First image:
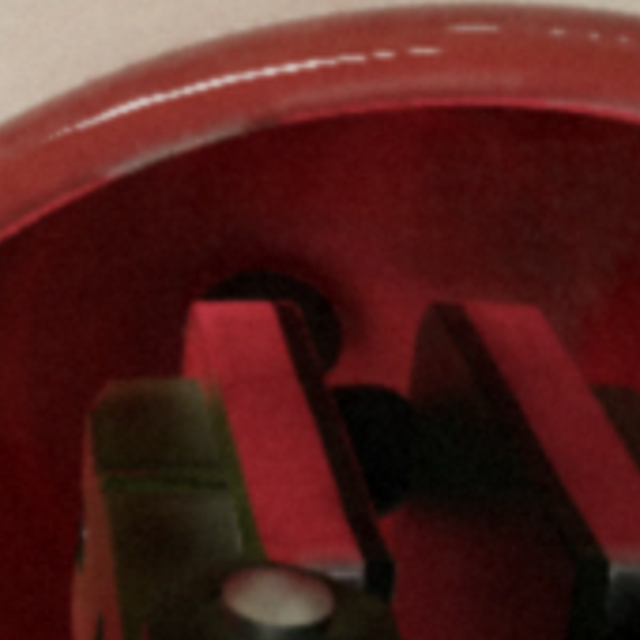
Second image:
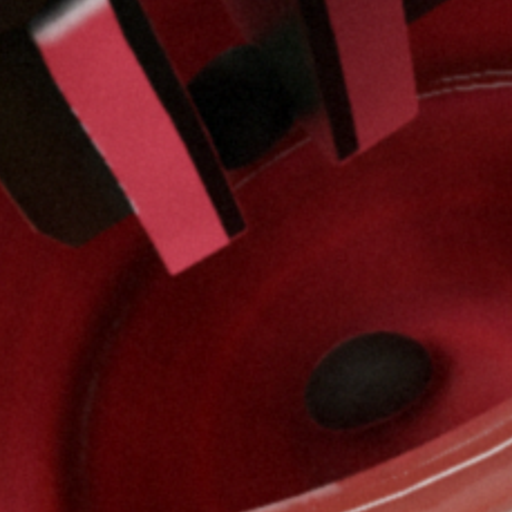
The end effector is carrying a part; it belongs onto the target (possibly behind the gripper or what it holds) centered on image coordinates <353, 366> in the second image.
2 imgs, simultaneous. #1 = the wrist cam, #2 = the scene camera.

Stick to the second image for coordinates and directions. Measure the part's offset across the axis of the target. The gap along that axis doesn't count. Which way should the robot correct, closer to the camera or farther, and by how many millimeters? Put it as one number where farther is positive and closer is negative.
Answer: -6 mm

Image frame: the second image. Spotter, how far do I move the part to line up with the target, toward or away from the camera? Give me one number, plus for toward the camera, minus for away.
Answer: +6 mm

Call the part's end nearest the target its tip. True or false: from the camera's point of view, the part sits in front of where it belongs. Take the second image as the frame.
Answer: False

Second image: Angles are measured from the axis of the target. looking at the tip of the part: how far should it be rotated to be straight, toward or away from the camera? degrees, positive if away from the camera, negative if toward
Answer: -5°

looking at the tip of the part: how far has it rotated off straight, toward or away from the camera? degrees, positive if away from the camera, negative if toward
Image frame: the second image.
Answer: +5°

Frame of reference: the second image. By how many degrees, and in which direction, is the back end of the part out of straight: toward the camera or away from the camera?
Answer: 5°, toward the camera
